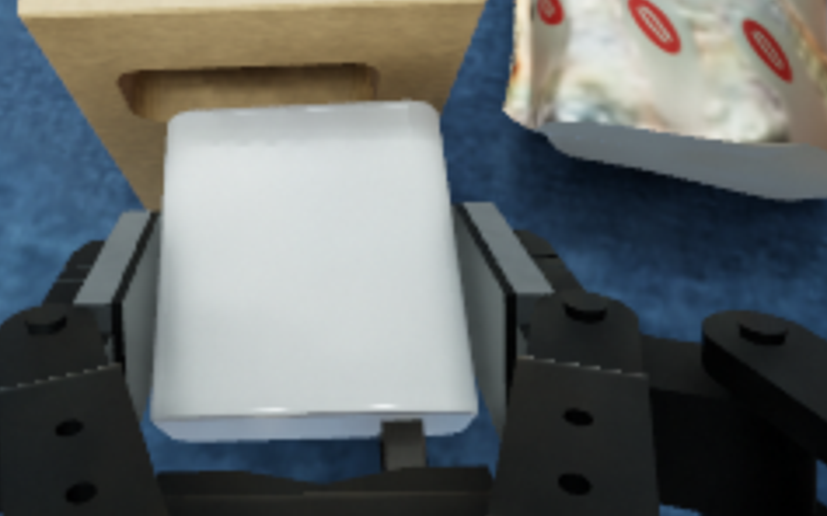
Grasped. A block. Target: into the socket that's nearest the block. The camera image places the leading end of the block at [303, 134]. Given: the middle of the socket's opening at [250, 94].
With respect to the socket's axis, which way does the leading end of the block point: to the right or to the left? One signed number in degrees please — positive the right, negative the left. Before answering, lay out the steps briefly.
Leading end at [303, 134]
50 mm back along its center line: [314, 423]
If it were straight, that would be at [315, 425]
The difference has a component of 1.4 px to the left
At about 6.18 px/mm, that's 1.4 / 6.18 = 0.2 mm
Its back end leans asin(0.2 / 50) = 0° that way
Answer: 0
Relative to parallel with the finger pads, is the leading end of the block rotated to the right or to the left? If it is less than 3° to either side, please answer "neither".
neither
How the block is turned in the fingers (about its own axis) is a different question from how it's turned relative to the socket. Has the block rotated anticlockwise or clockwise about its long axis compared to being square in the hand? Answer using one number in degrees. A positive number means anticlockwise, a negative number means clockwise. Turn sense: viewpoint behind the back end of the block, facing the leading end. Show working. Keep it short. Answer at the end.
Across its leading end, its midline runs from [174, 139] to [433, 128]
Square in the fingers, that would run from [174, 138] to [433, 130]
So it's rolled about 2° anticlockwise
Answer: 2
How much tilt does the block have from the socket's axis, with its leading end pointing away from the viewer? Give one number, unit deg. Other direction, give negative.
6
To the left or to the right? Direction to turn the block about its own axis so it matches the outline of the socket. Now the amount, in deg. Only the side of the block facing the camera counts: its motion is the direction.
2° right
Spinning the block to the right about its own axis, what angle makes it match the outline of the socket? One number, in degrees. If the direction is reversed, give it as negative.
2
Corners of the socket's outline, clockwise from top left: [110, 71], [382, 61], [372, 114], [136, 121]
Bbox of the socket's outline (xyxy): [110, 61, 382, 121]
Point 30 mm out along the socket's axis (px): [251, 247]
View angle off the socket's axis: 68°
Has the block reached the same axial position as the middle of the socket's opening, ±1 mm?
No
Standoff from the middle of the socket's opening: 9.3 mm
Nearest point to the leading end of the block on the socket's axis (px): [250, 138]
